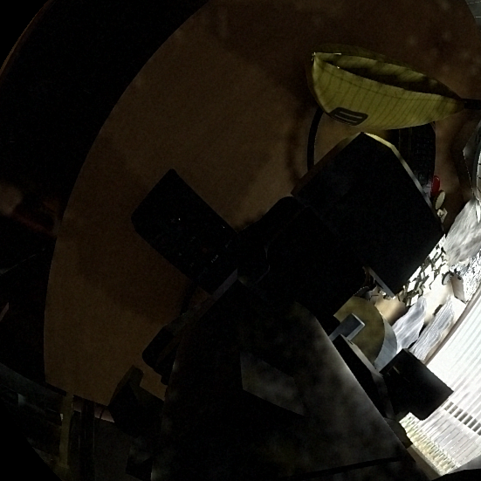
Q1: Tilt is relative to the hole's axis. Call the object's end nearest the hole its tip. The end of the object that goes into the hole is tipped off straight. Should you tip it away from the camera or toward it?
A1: away
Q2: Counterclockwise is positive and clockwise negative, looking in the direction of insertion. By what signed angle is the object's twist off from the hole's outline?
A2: +5°
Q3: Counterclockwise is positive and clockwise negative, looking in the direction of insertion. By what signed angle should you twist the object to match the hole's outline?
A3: -5°
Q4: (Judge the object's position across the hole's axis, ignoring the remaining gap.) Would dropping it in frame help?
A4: No
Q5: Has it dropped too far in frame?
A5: Yes
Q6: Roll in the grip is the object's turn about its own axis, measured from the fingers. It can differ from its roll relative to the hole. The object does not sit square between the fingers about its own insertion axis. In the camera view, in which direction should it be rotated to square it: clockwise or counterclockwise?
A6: Clockwise
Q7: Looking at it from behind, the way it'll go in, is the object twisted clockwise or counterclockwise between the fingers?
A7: counterclockwise
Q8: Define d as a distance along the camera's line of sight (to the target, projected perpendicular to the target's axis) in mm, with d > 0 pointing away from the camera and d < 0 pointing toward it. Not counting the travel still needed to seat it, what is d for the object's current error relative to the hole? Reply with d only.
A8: 14.2
